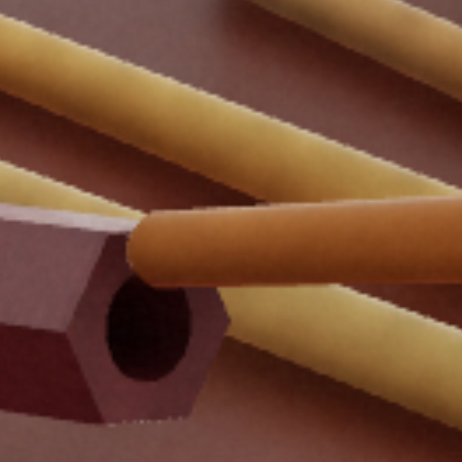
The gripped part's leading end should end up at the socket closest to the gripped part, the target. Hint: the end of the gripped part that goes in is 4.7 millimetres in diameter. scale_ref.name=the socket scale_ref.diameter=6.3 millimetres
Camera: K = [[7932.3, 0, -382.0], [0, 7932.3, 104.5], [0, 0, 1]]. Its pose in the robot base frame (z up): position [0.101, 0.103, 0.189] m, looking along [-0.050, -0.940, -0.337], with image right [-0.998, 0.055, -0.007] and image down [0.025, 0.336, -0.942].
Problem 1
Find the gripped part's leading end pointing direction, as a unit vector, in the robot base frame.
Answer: [0.49, -0.81, -0.31]

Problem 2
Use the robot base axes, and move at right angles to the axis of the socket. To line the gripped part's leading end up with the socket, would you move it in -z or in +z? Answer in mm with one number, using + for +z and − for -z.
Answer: -4.8

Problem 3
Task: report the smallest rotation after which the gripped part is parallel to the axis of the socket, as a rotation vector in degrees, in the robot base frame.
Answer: [-5, -5, 4]

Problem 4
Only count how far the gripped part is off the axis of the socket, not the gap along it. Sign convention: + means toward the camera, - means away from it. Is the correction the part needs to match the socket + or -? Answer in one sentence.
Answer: The correction is -.

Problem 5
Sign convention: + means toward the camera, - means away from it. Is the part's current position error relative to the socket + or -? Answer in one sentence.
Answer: The error is +.

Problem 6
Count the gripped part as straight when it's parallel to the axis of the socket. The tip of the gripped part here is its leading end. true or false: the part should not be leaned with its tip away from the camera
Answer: true

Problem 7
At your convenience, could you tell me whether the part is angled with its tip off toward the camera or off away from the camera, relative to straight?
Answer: Away

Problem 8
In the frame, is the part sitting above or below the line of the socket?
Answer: Above

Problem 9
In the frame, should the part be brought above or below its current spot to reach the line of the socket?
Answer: Below

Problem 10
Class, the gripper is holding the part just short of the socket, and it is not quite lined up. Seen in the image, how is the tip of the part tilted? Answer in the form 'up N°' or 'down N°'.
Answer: down 5.3°
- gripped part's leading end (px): [148, 249]
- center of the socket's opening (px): [148, 326]
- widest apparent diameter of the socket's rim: 115 px
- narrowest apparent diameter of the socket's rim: 85 px
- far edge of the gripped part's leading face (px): [179, 253]
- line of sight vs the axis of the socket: 42.0°
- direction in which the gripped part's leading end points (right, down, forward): [-0.54, 0.04, 0.84]
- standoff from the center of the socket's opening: 2.1 mm
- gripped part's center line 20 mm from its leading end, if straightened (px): [395, 280]
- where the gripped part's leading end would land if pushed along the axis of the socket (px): [122, 246]
